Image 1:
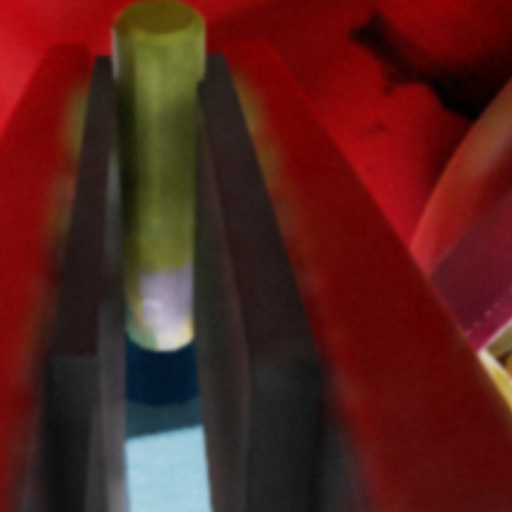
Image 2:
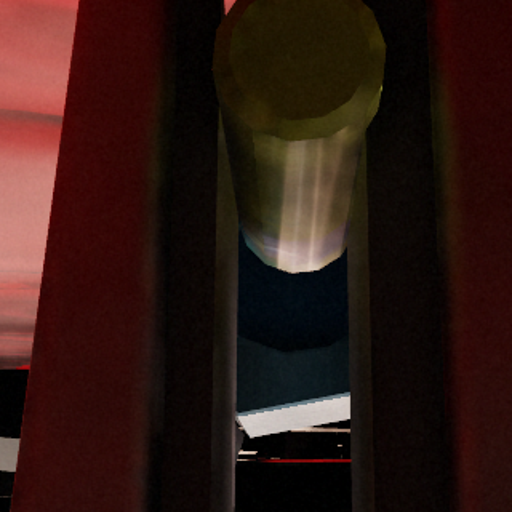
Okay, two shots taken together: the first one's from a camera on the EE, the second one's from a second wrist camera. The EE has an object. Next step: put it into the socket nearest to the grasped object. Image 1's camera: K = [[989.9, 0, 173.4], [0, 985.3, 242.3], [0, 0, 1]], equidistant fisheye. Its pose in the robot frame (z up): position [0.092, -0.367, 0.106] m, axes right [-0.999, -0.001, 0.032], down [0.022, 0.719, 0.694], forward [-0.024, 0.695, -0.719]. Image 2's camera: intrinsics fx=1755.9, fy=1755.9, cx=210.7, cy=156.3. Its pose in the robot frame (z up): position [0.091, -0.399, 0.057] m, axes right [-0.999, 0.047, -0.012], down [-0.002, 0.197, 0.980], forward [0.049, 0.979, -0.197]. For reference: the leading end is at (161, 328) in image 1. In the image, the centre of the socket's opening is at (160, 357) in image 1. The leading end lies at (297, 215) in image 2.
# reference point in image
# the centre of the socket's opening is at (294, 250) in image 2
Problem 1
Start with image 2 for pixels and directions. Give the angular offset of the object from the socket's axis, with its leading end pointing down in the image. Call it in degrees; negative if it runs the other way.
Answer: 1.5
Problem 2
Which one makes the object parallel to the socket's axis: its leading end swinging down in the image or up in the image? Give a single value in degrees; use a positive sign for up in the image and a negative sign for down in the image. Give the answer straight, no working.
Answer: 1.5
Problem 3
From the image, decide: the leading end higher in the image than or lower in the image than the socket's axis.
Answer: higher
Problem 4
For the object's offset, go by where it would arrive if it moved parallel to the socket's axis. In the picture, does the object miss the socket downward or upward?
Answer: It misses upward in the picture.
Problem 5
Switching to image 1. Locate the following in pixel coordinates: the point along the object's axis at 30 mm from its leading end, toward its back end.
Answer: (159, 87)
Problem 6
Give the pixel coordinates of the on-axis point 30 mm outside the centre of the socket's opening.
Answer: (157, 129)
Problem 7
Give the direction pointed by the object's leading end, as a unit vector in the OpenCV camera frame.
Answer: [0.00, 0.74, 0.68]
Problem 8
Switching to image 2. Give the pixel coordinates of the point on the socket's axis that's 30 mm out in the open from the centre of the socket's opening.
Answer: (294, 160)
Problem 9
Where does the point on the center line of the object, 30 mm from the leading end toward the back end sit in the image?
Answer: (298, 94)
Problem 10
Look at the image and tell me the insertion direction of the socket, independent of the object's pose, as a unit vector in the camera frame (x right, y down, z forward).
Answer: [0.05, 0.20, 0.98]
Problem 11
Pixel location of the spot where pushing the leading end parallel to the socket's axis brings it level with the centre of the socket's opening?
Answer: (297, 222)
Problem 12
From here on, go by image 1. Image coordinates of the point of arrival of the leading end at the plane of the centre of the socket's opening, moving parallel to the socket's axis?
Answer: (162, 343)
